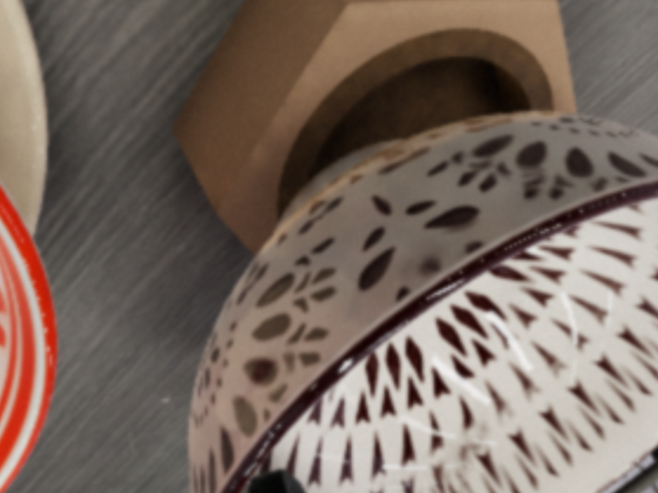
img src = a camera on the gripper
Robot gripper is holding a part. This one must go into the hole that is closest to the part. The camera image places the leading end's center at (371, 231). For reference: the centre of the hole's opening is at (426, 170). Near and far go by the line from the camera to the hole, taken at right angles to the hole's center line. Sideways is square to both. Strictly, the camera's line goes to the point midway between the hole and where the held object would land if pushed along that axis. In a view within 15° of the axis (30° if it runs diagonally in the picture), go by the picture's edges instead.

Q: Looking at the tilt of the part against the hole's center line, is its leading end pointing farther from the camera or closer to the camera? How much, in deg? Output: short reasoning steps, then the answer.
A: If it were straight, the part would be seen about 51° from end-on
It's seen about 49° from end-on
Its rear end leans 51 - 49 = 2° closer to the camera, so its leading end points farther from the camera
Answer: 2 degrees farther
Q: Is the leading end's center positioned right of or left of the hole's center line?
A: left
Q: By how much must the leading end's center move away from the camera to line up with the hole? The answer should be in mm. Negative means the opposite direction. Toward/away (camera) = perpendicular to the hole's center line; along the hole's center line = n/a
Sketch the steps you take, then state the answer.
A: Leading end at (371, 231), hole at (426, 170)
Gap along the axis ≈ 1.6 mm
Pushed straight in, it lands at (367, 226)
Its miss has a component of 8.1 px farther from the camera
Scale that way ≈ 3.03 px/mm
Offset = 8.1 / 3.03 = 2.7 mm
Answer: -2.7
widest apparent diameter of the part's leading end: 223 px
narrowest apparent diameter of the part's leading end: 147 px
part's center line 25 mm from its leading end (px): (429, 311)
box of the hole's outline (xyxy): [305, 57, 531, 266]
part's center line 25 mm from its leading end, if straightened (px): (430, 313)
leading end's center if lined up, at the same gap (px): (430, 175)
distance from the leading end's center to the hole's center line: 17.4 mm
